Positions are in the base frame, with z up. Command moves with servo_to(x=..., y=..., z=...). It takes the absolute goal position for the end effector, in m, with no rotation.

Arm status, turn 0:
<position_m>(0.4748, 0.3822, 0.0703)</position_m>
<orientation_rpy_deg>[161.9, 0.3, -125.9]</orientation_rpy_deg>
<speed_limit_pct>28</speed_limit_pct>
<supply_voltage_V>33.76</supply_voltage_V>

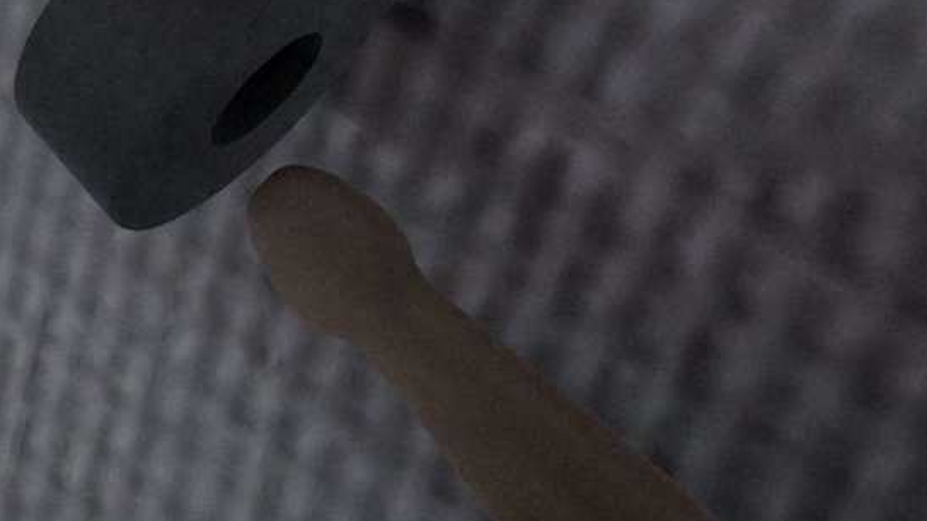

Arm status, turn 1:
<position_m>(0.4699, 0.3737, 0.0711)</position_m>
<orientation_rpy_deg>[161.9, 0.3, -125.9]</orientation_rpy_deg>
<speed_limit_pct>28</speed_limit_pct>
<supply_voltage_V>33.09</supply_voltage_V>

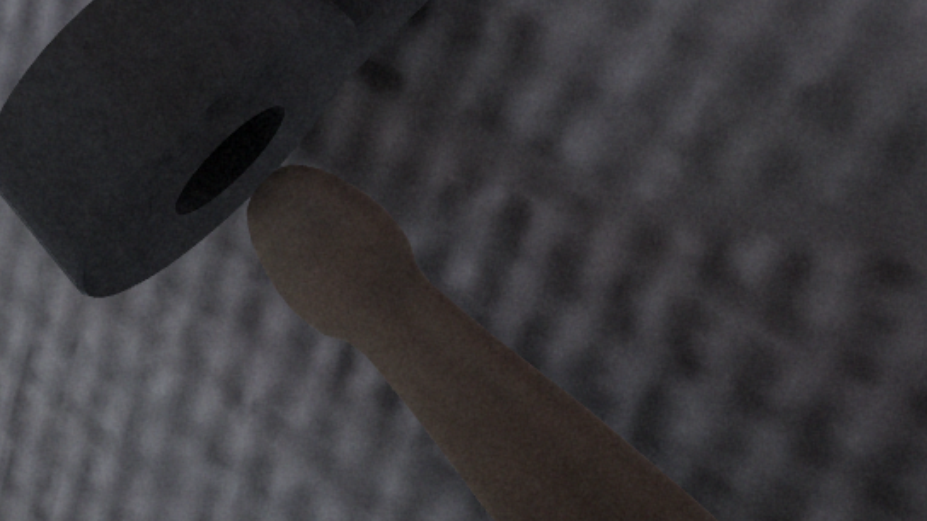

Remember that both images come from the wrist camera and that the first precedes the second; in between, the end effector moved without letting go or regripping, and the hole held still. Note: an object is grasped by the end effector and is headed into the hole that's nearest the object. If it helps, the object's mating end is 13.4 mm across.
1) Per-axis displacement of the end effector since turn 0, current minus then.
(-0.0049, -0.0085, 0.0008)
